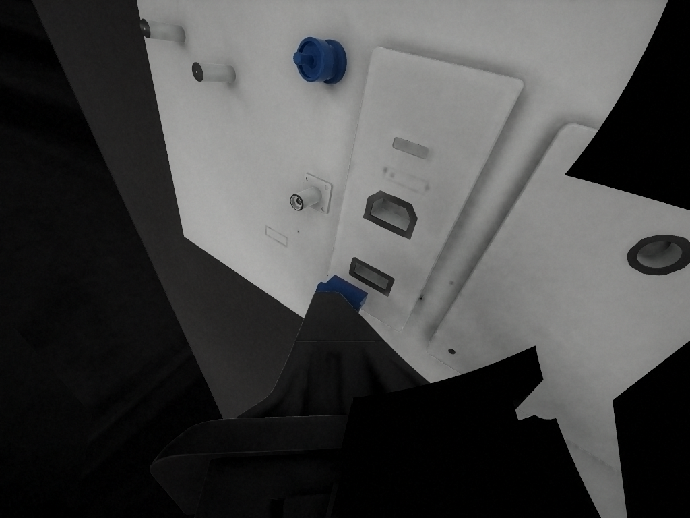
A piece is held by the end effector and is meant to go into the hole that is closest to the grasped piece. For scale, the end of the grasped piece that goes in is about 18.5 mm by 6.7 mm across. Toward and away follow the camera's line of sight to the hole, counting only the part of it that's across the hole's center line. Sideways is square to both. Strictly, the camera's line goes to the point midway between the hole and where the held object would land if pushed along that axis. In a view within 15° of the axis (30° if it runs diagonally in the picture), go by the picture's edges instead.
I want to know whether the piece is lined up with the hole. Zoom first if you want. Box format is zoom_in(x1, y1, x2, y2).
zoom_in(310, 250, 410, 350)
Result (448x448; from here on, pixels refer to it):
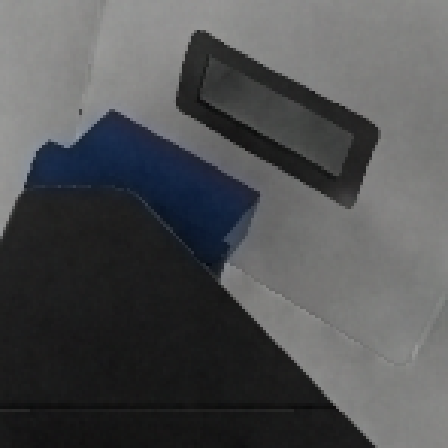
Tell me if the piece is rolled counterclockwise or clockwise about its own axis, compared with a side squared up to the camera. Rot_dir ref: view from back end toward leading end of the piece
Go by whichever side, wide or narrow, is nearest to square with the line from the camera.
counterclockwise
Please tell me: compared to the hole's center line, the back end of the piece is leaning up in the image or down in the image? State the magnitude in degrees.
down, 1.9°
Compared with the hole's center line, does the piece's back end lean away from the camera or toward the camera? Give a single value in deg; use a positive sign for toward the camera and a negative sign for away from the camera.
0.5
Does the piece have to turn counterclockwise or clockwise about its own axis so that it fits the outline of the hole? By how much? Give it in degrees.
counterclockwise, 0.6°
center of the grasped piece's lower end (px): (178, 172)
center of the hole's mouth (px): (271, 117)
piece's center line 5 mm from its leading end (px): (154, 198)
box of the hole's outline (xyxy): [194, 53, 355, 183]
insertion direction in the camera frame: [0.54, -0.43, 0.72]
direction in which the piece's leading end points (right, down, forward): [0.51, -0.45, 0.73]
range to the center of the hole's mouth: 14.3 cm
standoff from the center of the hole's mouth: 16.0 mm
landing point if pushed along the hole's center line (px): (252, 100)
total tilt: 2.0°
